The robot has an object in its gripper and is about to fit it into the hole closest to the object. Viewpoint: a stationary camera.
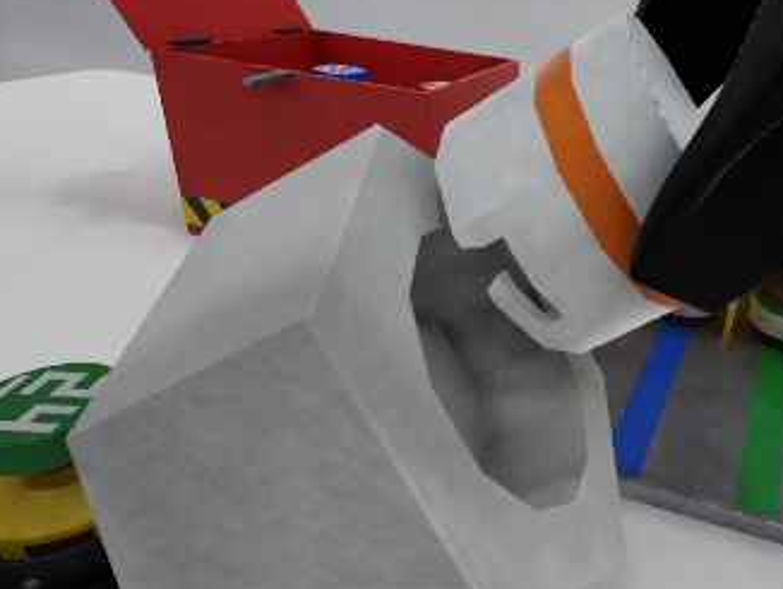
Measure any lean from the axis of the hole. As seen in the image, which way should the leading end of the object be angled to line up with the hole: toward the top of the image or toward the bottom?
top
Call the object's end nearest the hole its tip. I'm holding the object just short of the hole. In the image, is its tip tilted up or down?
Down
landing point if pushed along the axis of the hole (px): (501, 248)
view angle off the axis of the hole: 65°
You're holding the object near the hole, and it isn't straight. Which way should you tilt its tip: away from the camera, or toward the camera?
toward
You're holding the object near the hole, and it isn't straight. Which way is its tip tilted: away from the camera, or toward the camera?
away
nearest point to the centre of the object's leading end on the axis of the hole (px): (542, 343)
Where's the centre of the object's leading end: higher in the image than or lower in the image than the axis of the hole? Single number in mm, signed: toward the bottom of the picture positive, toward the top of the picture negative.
-23.9
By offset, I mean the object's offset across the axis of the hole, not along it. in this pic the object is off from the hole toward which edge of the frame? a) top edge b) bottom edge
a
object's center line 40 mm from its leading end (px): (667, 157)
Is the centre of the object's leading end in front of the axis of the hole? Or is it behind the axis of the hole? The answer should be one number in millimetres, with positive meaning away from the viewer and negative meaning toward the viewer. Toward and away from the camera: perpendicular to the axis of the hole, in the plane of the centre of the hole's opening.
22.1
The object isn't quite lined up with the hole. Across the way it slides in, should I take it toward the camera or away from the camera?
toward
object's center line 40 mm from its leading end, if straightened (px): (672, 162)
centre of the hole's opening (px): (512, 357)
